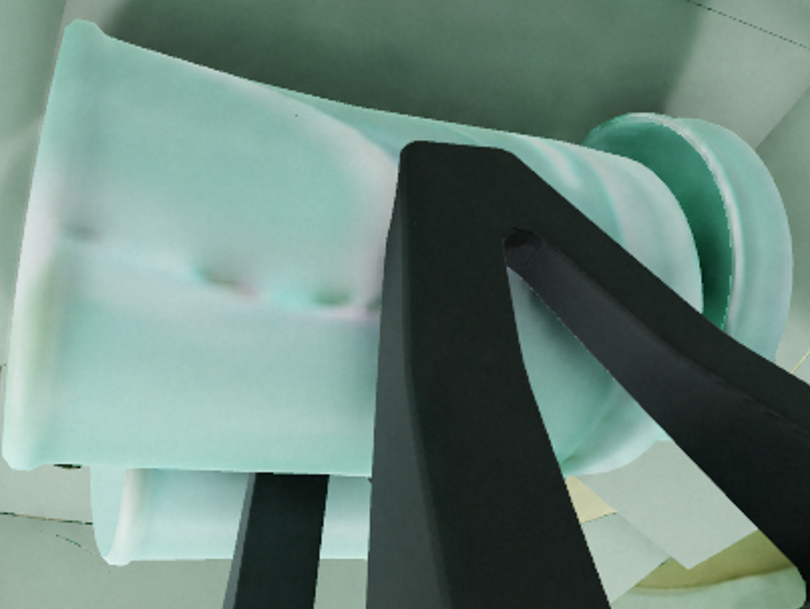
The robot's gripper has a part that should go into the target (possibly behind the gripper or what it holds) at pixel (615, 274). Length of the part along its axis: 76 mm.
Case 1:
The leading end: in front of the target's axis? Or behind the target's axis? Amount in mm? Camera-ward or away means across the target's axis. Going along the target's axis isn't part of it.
3 mm in front
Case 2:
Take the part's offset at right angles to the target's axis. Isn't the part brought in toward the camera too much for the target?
Yes
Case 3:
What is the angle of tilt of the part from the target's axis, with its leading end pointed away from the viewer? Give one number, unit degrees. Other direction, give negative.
-0.4
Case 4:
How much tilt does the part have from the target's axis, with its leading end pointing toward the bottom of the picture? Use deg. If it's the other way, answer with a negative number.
0.2
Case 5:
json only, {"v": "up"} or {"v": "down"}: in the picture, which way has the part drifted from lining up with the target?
{"v": "down"}
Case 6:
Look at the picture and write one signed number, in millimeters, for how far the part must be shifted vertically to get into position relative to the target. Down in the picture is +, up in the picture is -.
-6 mm
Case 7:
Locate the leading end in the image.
(586, 313)
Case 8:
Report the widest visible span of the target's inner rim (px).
311
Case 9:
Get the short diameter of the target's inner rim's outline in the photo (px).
201
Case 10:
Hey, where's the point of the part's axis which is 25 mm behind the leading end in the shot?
(433, 300)
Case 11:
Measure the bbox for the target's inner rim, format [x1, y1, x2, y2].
[527, 120, 730, 428]
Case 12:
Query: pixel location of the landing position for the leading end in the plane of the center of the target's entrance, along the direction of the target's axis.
(623, 315)
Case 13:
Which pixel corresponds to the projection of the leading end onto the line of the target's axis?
(578, 271)
